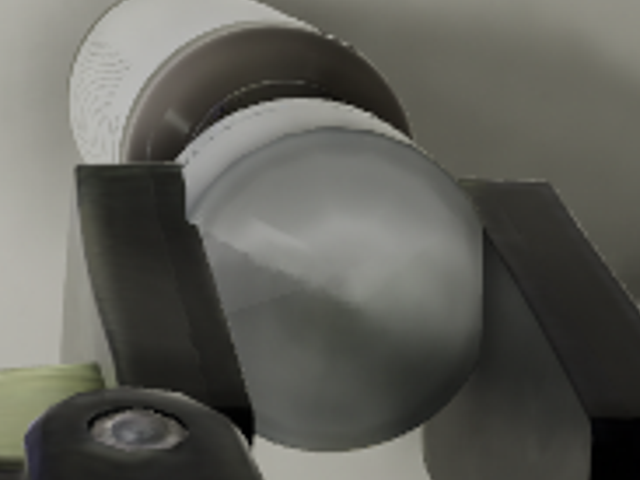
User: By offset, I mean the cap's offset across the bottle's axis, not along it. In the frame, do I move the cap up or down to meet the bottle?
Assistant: up
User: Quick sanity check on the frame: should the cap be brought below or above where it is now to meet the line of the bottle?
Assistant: Above
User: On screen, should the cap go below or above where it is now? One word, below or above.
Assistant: above
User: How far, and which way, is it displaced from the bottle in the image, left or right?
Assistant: 3.7 mm left
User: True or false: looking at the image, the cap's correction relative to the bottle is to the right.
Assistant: True
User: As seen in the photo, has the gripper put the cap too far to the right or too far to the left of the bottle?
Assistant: It has put it too far to the left.
